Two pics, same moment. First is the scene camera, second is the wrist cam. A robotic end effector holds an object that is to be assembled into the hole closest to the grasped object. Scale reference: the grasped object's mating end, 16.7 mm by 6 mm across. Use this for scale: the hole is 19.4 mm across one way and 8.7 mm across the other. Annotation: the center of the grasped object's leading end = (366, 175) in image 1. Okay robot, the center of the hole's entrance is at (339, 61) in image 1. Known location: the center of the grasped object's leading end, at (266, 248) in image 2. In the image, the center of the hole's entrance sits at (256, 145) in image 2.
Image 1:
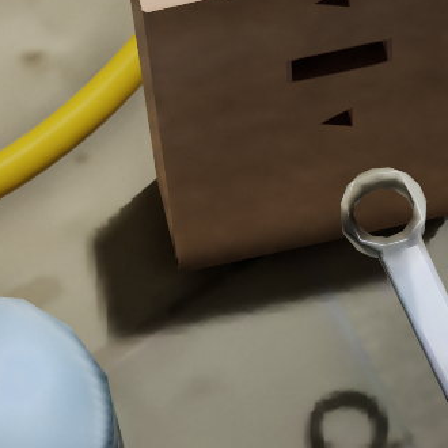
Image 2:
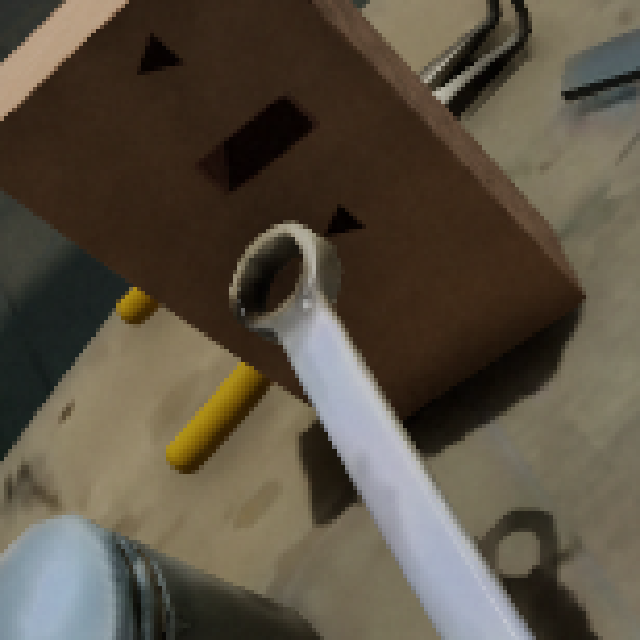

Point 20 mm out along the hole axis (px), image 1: (363, 147)
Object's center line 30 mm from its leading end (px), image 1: (431, 311)
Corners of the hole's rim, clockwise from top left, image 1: (290, 60), (387, 39), (387, 61), (292, 82)
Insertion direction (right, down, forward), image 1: [-0.18, -0.85, 0.49]
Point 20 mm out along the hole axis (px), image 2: (267, 218)
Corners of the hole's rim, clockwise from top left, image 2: (196, 164), (283, 94), (316, 126), (231, 193)
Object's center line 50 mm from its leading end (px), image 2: (410, 507)
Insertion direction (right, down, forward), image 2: [-0.25, -0.66, 0.71]
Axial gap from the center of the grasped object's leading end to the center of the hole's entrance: 26 mm
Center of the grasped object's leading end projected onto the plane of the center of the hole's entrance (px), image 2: (252, 149)
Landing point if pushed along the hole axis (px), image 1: (334, 62)

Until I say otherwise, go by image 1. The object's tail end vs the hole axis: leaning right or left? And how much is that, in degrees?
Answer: Right, 9°

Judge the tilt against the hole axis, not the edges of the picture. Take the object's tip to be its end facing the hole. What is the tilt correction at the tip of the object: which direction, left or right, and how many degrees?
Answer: Right, 9°

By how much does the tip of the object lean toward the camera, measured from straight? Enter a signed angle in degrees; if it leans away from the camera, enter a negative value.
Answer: 9°

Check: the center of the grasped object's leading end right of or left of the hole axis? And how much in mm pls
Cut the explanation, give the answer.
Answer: Left, 1 mm

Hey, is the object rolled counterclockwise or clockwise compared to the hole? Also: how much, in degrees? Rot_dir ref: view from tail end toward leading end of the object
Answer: Counterclockwise, 3°

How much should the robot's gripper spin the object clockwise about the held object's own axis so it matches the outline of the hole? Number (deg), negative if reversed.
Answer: 3

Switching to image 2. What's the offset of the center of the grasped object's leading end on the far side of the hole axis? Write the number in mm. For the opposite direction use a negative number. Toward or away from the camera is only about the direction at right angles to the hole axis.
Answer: 1

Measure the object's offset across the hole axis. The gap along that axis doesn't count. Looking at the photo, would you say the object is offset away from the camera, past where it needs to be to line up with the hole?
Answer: Yes
